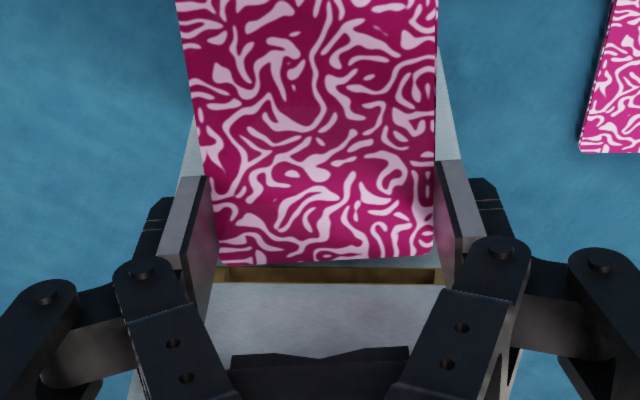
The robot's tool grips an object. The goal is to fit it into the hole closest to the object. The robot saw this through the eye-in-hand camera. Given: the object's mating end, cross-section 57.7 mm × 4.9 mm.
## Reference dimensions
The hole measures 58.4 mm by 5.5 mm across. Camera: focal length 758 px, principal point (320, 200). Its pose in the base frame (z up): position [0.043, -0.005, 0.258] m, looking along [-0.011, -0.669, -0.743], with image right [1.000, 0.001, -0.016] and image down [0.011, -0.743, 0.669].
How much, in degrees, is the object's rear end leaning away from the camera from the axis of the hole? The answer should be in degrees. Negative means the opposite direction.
11

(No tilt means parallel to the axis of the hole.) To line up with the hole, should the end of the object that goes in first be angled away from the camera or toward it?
away

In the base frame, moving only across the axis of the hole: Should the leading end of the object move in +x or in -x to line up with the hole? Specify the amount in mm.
+x, 1 mm

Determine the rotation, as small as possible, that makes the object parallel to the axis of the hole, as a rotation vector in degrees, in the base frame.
[11, 0, -4]

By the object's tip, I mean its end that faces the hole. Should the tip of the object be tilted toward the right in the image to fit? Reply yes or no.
no

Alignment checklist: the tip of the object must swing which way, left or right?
left

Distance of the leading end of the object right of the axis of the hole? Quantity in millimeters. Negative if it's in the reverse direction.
-1

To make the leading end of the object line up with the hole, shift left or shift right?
right

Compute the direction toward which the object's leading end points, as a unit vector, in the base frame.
[0.07, -0.98, 0.19]

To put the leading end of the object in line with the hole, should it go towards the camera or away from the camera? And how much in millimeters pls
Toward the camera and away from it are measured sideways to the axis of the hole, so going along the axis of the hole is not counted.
0 mm

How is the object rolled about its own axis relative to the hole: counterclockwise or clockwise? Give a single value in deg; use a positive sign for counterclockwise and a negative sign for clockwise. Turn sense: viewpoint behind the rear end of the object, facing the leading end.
1

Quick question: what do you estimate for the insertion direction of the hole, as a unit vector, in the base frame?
[0.00, -1.00, 0.00]

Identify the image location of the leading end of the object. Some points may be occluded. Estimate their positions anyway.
(327, 257)

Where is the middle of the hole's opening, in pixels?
(329, 275)

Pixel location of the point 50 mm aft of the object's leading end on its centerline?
(314, 84)

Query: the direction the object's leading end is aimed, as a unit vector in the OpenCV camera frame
[0.06, 0.85, 0.52]

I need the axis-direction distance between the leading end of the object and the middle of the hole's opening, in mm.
7 mm

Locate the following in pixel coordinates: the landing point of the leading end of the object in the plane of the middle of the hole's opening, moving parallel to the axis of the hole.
(327, 275)
